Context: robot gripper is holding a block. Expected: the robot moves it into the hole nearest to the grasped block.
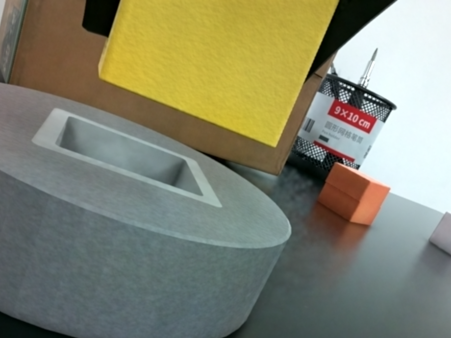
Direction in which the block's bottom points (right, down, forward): [-0.38, 0.88, 0.28]
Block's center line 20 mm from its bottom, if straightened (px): [216, 11]
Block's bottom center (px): [180, 104]
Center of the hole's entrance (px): [131, 153]
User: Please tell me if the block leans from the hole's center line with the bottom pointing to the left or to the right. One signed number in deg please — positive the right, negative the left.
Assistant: 1
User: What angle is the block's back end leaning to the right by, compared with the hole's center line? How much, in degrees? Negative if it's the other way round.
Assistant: -1
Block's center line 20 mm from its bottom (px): [213, 10]
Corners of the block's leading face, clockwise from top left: [97, 67], [231, 120], [277, 149], [98, 79]
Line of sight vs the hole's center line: 77°
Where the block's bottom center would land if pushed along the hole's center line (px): [148, 186]
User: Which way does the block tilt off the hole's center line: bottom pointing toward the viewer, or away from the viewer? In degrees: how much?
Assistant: Toward, 2°
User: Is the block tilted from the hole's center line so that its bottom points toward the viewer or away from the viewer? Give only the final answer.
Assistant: Toward
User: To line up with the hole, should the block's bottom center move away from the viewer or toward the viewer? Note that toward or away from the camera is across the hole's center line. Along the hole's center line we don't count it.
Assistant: Away
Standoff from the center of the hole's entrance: 19.8 mm
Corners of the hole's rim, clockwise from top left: [68, 115], [185, 159], [204, 197], [54, 145]
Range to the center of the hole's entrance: 12.8 cm
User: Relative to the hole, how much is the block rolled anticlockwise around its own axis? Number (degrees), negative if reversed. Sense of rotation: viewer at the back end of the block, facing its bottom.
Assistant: 1
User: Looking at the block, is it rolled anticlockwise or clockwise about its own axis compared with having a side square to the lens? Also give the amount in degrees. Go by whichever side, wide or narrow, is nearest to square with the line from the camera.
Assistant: Anticlockwise, 11°
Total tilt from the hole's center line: 3°
